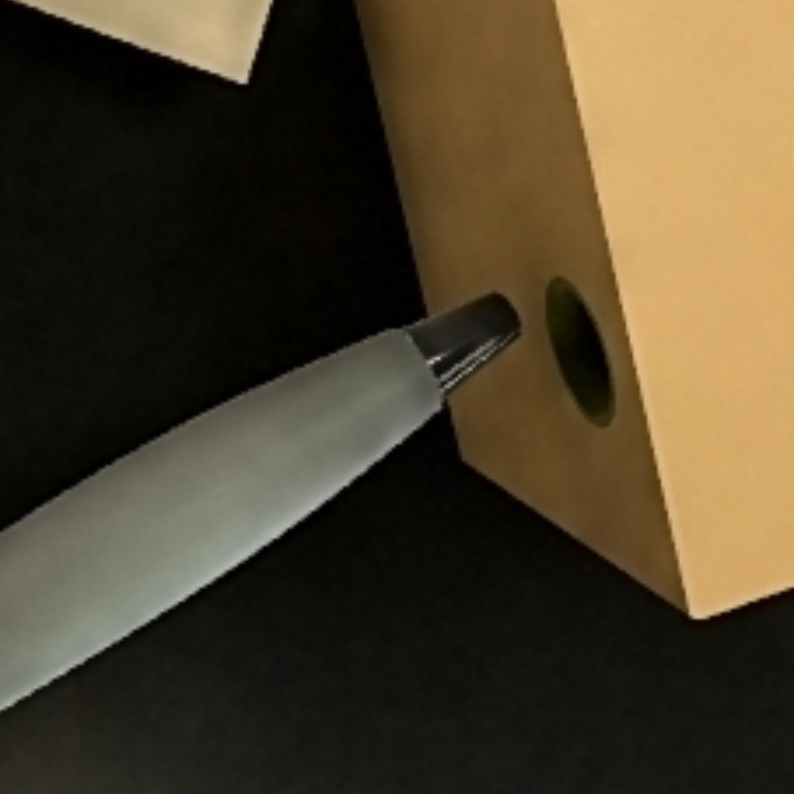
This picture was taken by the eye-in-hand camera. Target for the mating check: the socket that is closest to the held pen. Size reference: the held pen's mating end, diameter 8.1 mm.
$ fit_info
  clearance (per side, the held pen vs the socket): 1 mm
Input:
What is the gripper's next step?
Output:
Swing the held pen's rear end 14 deg toward the top of the picture, pivoting on its leading end. Shift the held pen 4 mm toward the bottom of the picture and 5 mm toward the viewer. Then slide it straight in.
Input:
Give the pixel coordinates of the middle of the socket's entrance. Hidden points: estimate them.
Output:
(579, 352)
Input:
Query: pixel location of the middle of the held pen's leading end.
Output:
(508, 312)
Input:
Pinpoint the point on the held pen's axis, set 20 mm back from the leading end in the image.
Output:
(284, 447)
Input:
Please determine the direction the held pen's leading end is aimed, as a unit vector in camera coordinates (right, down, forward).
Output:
[0.84, -0.47, 0.27]
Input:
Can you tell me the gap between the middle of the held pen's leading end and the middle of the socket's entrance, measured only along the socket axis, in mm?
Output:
3
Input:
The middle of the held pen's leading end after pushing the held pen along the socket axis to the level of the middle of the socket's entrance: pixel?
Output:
(541, 302)
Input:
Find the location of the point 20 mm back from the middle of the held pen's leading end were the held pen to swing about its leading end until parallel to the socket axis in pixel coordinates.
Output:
(258, 388)
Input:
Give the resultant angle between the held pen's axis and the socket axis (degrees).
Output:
14
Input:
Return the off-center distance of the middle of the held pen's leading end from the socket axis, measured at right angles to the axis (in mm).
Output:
6
